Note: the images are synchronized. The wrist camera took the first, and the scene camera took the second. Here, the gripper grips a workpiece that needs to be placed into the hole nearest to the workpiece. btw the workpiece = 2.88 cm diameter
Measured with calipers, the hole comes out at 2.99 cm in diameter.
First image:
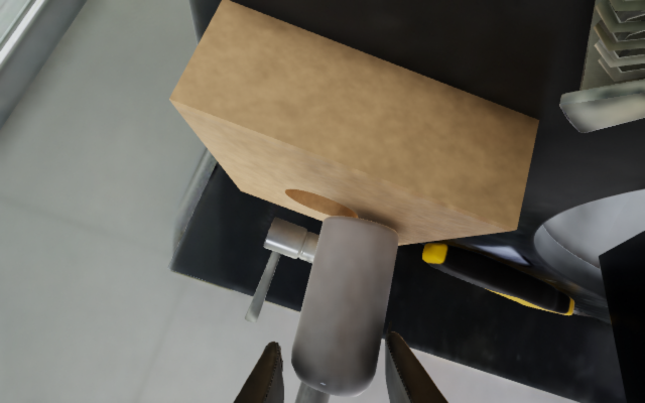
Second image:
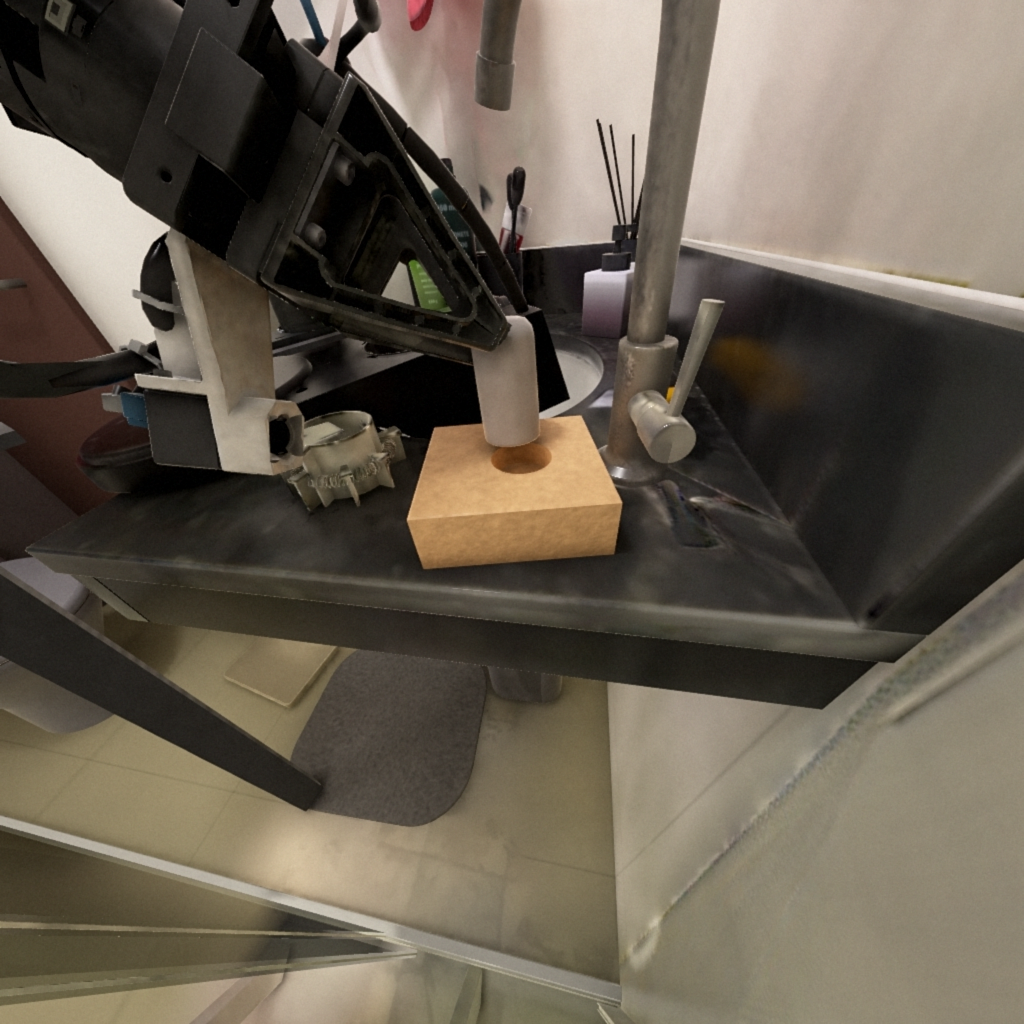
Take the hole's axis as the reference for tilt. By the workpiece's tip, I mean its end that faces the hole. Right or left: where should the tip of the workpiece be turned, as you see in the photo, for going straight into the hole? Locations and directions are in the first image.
right
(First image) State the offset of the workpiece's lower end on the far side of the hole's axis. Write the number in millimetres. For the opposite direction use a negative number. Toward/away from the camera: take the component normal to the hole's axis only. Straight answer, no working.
-1.5
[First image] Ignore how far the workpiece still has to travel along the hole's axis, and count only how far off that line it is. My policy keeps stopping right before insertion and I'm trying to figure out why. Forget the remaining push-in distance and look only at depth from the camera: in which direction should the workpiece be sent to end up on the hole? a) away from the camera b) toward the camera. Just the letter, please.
a
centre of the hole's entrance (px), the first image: (321, 205)
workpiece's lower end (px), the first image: (361, 225)
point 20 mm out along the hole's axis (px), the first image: (303, 254)
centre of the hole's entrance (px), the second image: (521, 457)
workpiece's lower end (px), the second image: (512, 436)
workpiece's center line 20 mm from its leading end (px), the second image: (508, 398)
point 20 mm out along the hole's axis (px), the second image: (518, 418)
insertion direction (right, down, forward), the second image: [0.07, 0.77, 0.63]
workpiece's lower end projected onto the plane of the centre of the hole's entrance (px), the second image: (513, 441)
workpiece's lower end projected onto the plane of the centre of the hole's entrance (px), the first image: (363, 219)
